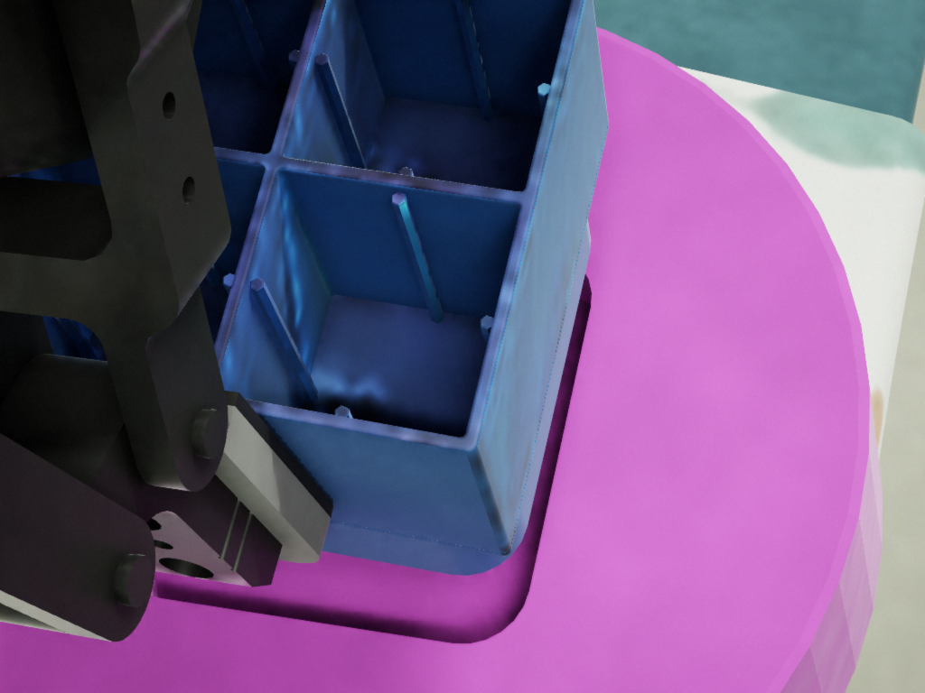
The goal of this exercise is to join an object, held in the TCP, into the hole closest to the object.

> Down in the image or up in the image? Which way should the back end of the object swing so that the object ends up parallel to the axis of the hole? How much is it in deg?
up, 1°
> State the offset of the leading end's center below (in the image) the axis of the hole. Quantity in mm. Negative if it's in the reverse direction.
-6.2
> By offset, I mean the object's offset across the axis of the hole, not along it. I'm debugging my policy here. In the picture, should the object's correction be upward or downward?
Downward
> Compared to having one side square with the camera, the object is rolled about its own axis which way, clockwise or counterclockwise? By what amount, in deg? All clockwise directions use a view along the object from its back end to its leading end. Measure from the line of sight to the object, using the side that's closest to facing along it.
clockwise, 35°
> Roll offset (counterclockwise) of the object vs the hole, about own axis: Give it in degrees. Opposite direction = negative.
-1
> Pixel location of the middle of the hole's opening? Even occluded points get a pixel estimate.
[355, 419]
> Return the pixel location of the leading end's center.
[355, 354]
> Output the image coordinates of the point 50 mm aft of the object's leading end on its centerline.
[281, 180]
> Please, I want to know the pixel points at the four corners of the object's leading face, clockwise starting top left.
[215, 147], [602, 202], [514, 587], [101, 511]
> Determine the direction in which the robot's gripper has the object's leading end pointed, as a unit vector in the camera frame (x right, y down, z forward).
[0.13, 0.41, 0.90]
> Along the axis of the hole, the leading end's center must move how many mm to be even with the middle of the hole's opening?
8.2 mm
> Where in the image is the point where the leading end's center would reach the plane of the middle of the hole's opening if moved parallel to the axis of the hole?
[371, 378]
